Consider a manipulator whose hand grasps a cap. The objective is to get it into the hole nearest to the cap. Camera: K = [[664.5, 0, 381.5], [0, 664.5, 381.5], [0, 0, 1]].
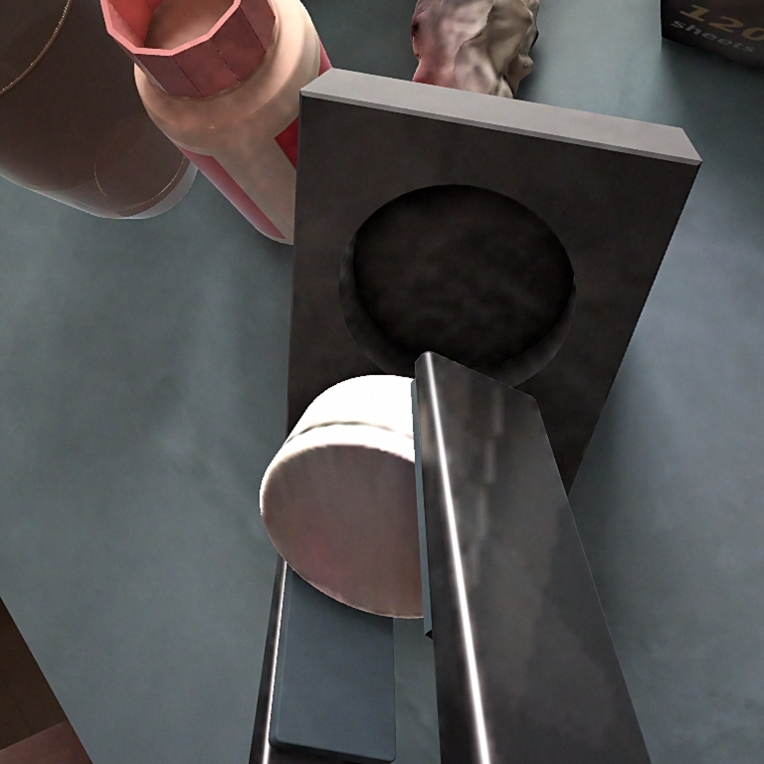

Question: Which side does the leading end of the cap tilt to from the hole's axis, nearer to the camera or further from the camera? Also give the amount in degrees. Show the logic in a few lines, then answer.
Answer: If it were straight, the cap would be seen about 43° from end-on
It's seen about 43° from end-on
Its tail end leans 43 - 43 = 0°
Answer: 0°

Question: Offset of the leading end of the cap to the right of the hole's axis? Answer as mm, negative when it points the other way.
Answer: -1.7

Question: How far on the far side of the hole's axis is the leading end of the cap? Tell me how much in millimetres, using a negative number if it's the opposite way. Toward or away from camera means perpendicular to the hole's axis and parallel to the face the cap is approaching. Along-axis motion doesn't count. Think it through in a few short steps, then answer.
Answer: Leading end at (401,465), hole at (453,301)
Gap along the axis ≈ 18.5 mm
Pushed straight in, it lands at (416,406)
Its miss has a component of 110.6 px further from the camera
Scale that way ≈ 4.22 px/mm
Offset = 110.6 / 4.22 = 26.2 mm
Answer: 26.2
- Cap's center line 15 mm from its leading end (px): (377,520)
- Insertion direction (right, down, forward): [0.20, -0.56, 0.80]
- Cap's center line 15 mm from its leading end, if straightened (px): (385,523)
